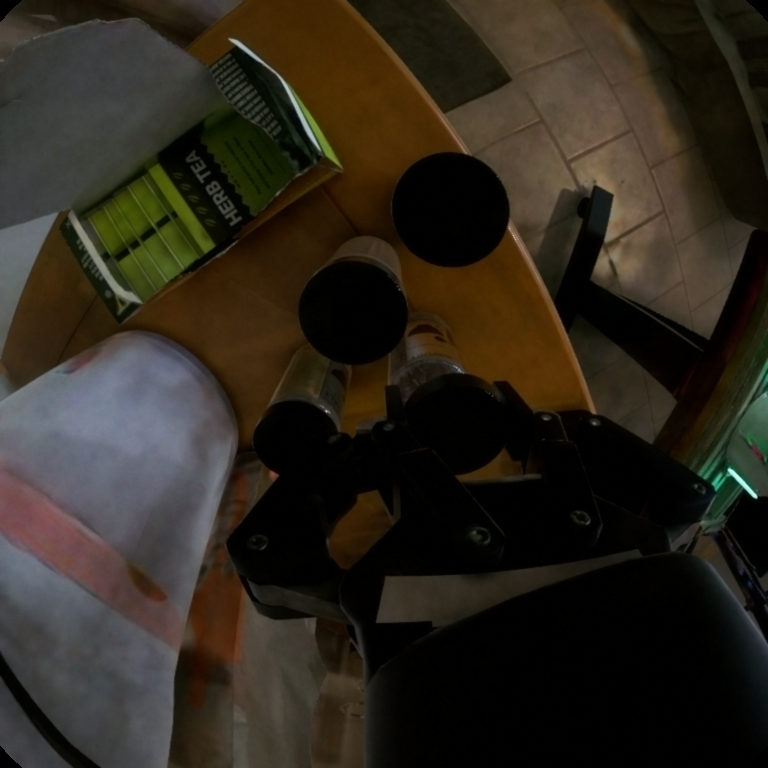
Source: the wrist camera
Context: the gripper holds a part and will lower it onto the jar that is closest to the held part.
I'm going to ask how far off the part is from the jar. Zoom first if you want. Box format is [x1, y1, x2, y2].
[360, 280, 540, 460]
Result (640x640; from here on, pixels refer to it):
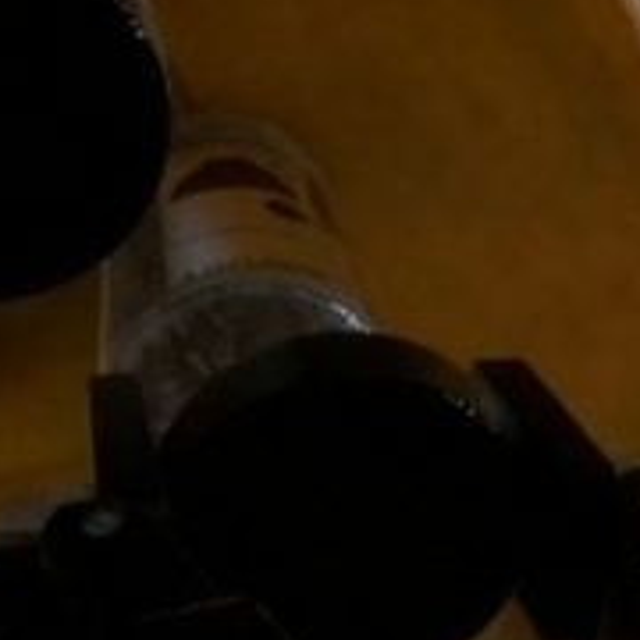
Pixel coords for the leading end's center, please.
(332, 496)
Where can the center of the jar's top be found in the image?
(252, 427)
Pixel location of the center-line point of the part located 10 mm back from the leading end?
(343, 543)
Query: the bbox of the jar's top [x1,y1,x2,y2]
[98, 290, 403, 549]
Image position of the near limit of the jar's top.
(222, 292)
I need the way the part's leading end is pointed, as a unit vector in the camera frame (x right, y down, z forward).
[0.03, -0.46, 0.89]
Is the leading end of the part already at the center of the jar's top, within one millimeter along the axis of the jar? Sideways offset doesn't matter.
No
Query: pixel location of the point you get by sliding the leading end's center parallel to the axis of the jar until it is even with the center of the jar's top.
(305, 386)
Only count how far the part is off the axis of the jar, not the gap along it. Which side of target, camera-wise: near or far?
Near.
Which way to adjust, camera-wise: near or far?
Far.
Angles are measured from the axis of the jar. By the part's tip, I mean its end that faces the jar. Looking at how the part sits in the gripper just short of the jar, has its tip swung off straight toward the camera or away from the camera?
Its tip has swung 3° away from the camera.
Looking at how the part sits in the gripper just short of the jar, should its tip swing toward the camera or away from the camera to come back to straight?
Its tip should swing 3° toward the camera.
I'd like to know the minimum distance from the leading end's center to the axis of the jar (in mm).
9.7
